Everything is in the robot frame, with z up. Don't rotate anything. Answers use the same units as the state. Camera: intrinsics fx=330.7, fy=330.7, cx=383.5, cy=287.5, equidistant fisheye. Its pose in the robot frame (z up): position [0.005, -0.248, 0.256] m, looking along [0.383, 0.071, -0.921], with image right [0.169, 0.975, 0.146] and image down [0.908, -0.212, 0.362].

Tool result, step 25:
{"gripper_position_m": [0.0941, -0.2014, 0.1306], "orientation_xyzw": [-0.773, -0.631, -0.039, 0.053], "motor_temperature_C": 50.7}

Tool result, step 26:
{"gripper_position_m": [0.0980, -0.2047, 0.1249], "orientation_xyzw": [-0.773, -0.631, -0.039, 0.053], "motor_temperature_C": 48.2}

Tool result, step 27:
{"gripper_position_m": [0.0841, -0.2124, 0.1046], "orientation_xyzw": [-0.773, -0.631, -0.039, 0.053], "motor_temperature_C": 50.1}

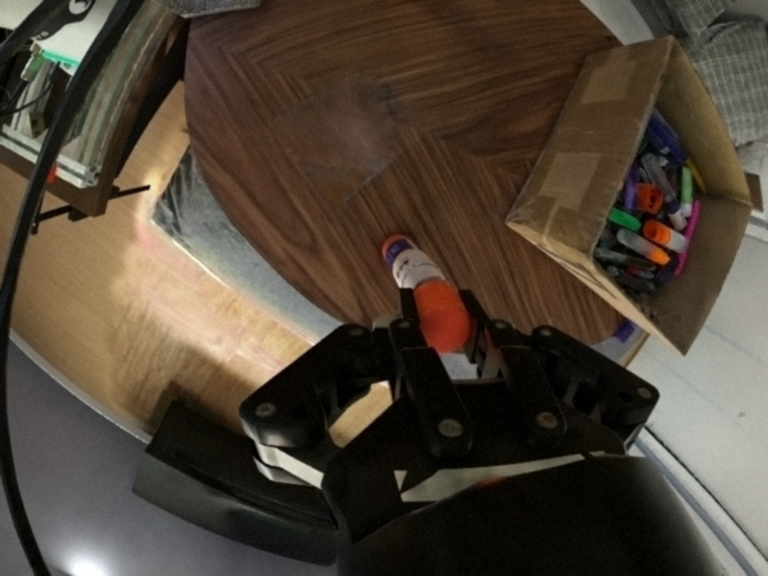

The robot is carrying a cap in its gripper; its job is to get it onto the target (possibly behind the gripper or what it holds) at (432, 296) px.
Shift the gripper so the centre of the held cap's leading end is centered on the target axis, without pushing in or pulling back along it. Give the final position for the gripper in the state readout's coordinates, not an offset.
[0.0838, -0.2107, 0.1046]
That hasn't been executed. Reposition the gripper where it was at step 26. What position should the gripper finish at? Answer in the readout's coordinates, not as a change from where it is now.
[0.0980, -0.2047, 0.1249]
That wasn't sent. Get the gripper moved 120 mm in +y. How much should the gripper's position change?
[0.0000, 0.1200, 0.0000]
